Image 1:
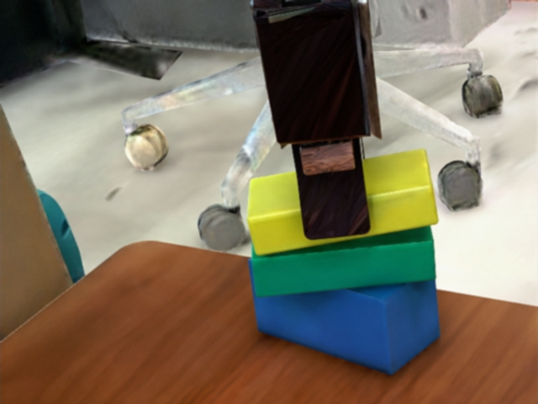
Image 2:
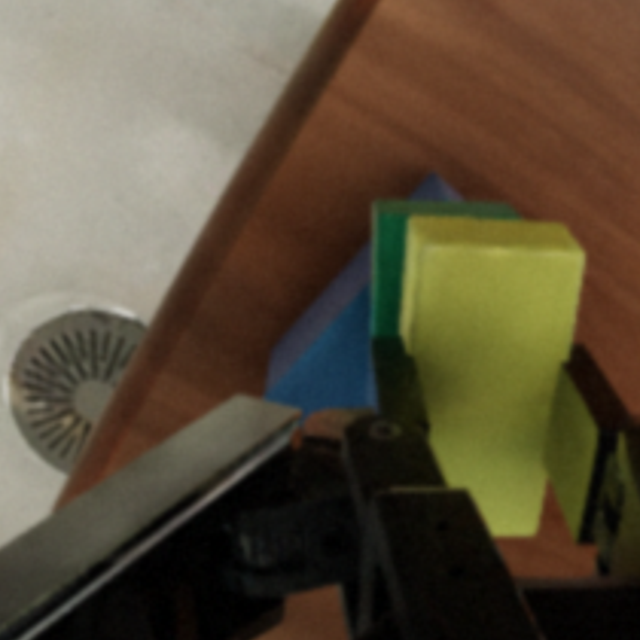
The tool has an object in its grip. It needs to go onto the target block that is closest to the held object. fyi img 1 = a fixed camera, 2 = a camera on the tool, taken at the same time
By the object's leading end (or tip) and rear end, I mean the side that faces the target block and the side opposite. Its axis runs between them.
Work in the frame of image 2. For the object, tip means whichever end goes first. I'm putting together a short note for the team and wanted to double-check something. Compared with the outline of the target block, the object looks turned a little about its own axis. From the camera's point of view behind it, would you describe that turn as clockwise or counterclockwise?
Clockwise
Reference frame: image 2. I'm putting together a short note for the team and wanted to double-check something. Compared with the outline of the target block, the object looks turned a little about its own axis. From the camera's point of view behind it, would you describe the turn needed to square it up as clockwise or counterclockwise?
Counterclockwise
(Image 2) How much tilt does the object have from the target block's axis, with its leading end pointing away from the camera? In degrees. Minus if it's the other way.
-5
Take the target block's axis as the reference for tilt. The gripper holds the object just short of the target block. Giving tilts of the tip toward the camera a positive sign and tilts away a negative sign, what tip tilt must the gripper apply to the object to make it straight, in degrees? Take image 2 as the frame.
-5°
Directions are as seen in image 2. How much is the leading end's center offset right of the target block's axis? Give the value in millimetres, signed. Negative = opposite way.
5.1
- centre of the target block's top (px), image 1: (340, 230)
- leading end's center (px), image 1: (346, 221)
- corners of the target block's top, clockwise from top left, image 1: (251, 221), (426, 202), (434, 240), (250, 259)
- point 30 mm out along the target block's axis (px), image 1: (331, 149)
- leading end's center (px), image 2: (471, 365)
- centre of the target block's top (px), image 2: (443, 364)
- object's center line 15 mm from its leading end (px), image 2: (482, 405)
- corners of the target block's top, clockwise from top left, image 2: (376, 214), (525, 217), (500, 496), (368, 496)
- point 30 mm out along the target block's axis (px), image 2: (462, 433)
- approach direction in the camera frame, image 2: [0.02, -0.38, 0.92]
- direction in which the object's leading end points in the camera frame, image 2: [0.01, -0.46, 0.89]
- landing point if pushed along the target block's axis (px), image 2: (467, 354)
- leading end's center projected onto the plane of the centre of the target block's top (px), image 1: (347, 236)
